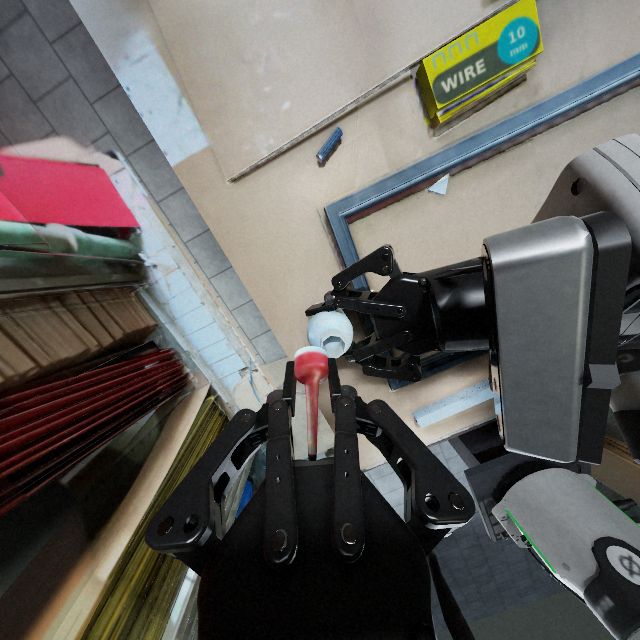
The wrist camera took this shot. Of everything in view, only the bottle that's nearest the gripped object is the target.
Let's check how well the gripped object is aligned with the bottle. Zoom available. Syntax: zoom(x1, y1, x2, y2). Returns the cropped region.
zoom(220, 270, 420, 470)
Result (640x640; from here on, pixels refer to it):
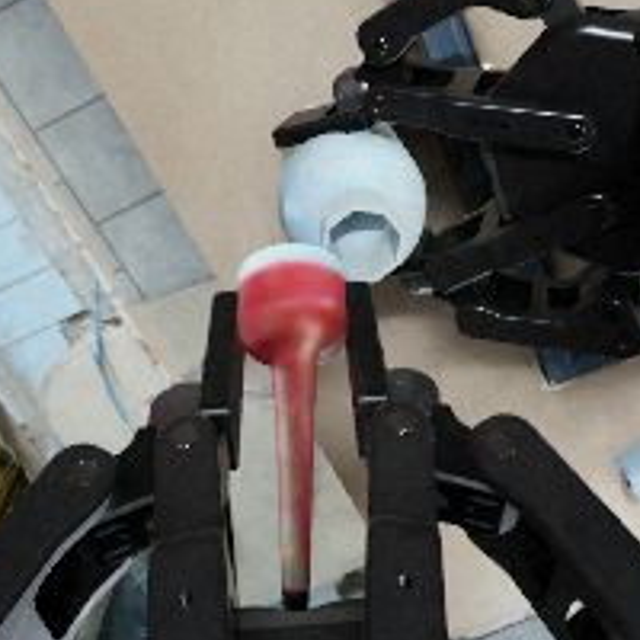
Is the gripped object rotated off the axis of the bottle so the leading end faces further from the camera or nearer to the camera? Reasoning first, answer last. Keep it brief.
If it were straight, the gripped object would be seen about 28° from end-on
It's seen about 51° from end-on
Its tail end leans 51 - 28 = 23° further from the camera, so its leading end points nearer to the camera
Answer: nearer
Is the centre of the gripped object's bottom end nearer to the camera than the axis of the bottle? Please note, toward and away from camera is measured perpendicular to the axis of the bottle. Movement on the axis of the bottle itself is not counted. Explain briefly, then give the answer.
Leading end at (292, 280), bottle at (363, 245)
Gap along the axis ≈ 10.8 mm
Pushed straight on, it lands at (292, 262)
Its miss has a component of 8.2 px further from the camera
Scale that way ≈ 3.08 px/mm
Offset = 8.2 / 3.08 = 2.7 mm
Answer: no
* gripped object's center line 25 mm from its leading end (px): (294, 360)
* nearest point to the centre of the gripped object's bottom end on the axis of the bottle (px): (367, 262)
